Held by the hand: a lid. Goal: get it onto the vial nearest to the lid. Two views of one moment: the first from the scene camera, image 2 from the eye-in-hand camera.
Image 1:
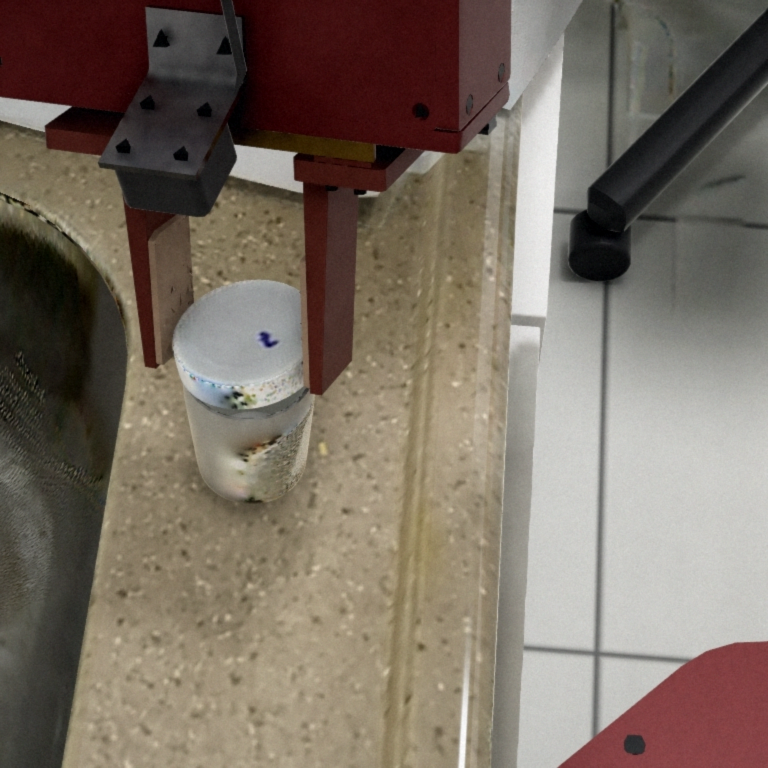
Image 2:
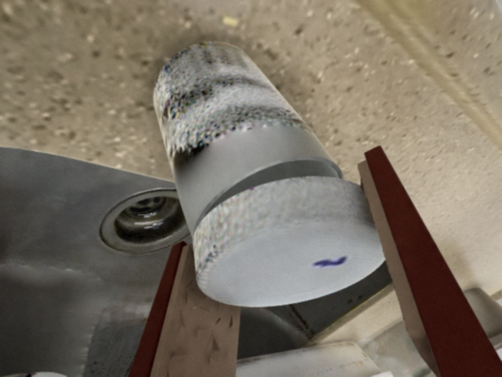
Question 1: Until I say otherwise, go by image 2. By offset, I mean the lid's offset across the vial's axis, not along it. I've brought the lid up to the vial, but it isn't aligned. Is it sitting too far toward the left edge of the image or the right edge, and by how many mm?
The right edge, 1.1 mm

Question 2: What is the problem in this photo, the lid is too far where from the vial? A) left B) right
B

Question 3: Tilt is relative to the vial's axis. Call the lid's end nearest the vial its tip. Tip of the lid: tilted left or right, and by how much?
Right by 13°

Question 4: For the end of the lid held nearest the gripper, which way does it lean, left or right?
left

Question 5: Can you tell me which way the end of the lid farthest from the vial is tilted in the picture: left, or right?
Left
